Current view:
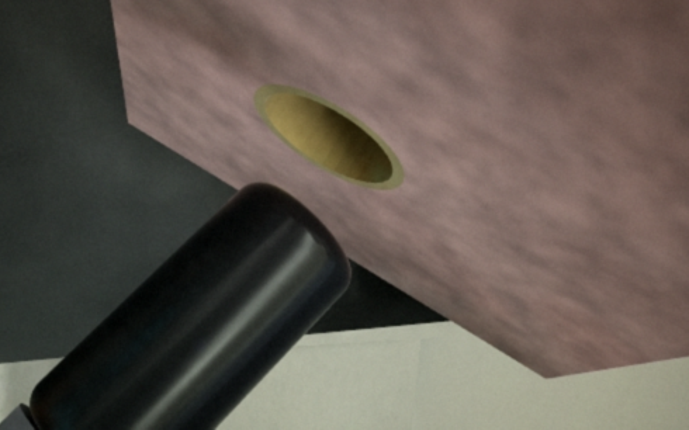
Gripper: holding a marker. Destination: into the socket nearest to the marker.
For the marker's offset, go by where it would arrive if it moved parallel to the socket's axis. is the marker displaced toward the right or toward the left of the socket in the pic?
toward the right
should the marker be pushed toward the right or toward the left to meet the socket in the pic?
toward the left
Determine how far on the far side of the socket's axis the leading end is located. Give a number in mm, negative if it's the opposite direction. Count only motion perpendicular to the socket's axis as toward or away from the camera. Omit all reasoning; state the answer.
-9.9
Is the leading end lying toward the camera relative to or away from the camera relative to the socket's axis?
toward
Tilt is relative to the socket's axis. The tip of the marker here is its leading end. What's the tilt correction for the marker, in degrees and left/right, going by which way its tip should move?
13° left
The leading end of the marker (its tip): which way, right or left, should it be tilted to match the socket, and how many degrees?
Left, 13°
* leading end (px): [306, 225]
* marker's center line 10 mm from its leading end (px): [223, 309]
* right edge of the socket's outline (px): [390, 178]
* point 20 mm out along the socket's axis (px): [221, 309]
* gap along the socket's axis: 11.5 mm
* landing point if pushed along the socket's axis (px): [371, 119]
